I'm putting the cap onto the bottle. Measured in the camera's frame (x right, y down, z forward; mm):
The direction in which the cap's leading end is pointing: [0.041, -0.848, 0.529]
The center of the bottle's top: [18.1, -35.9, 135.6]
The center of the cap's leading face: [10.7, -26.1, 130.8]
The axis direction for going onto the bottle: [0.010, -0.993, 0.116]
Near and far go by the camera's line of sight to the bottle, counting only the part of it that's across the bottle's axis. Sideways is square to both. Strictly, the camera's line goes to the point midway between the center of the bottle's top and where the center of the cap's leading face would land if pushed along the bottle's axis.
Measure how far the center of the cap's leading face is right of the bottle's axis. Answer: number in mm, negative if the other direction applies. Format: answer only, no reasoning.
-6.9
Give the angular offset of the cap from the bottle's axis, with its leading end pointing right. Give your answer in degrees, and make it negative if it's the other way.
-1
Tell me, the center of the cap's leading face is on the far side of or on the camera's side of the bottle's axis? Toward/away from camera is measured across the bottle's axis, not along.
Camera's side
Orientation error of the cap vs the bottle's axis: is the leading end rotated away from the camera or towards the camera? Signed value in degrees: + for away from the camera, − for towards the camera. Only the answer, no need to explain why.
25
